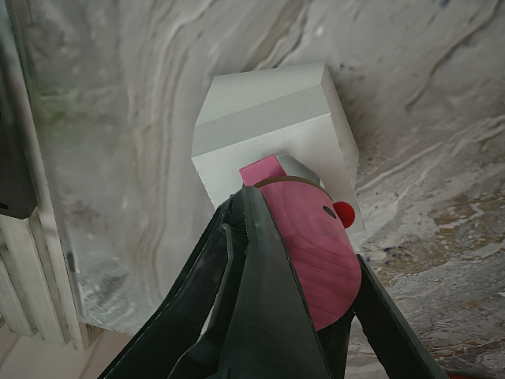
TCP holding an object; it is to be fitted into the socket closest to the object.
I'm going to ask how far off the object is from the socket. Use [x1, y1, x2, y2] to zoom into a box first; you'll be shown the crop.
[100, 60, 360, 320]
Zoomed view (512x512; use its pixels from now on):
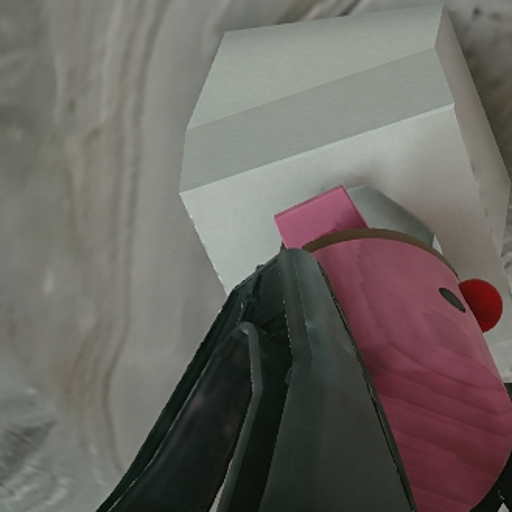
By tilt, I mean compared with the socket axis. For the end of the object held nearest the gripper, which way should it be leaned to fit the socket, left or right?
left
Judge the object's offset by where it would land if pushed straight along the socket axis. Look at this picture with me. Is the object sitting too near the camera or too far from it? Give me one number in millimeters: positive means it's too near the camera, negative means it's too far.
+6.6 mm
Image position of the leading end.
(343, 265)
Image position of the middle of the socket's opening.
(359, 272)
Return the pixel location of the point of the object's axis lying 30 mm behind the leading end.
(373, 377)
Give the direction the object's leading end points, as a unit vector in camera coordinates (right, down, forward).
[-0.10, -0.52, 0.85]
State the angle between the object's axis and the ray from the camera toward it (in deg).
33°
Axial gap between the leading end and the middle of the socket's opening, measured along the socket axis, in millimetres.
7.0 mm
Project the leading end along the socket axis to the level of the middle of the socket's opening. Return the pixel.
(340, 242)
